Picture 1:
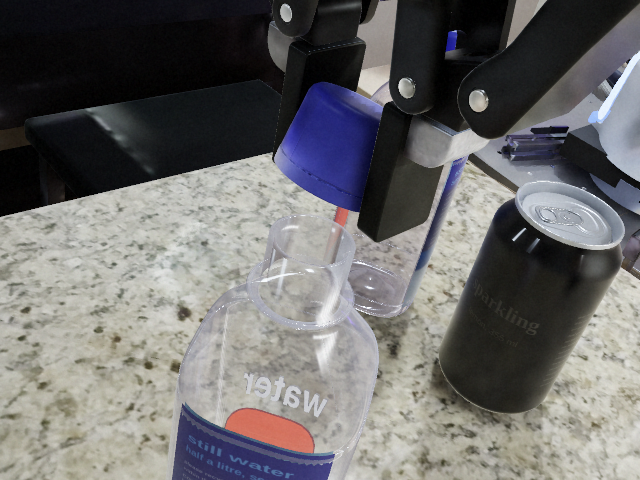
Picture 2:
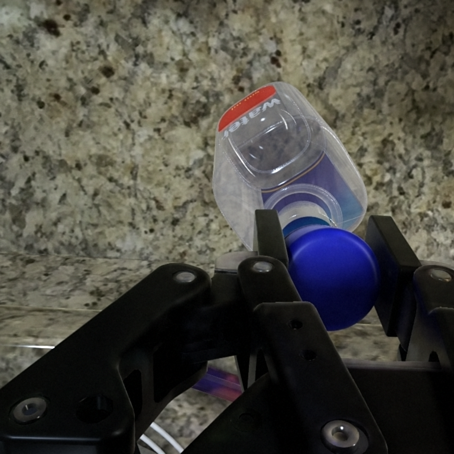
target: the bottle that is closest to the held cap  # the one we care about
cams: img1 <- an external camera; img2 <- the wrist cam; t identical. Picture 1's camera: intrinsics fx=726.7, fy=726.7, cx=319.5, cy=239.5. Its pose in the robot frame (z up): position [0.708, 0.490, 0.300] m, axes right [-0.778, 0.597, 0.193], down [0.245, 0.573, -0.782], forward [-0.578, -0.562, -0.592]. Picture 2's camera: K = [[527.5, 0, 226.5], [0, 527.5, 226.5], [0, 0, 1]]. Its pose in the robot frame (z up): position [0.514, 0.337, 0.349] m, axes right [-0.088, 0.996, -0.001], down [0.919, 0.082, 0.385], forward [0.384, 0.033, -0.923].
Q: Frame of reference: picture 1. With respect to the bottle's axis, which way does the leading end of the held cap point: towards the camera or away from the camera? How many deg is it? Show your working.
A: If it were straight, the held cap would be seen about 58° from end-on
It's seen about 74° from end-on
Its back end leans 74 - 58 = 16° away from the camera, so its leading end points towards the camera
Answer: towards, 16 deg
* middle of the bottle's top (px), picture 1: (312, 240)
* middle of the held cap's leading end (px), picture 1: (325, 183)
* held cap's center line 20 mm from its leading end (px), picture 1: (359, 117)
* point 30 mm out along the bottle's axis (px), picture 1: (334, 150)
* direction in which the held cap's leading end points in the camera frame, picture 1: [-0.45, 0.83, 0.34]
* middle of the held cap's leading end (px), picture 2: (315, 271)
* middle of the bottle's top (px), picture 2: (307, 244)
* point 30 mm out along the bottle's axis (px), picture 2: (320, 285)
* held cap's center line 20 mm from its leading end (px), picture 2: (328, 279)
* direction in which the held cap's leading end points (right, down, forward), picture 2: [-0.01, -0.03, 1.00]
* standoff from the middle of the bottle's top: 19.8 mm
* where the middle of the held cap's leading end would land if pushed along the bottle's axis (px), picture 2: (307, 245)
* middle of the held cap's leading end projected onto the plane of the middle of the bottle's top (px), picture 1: (311, 240)
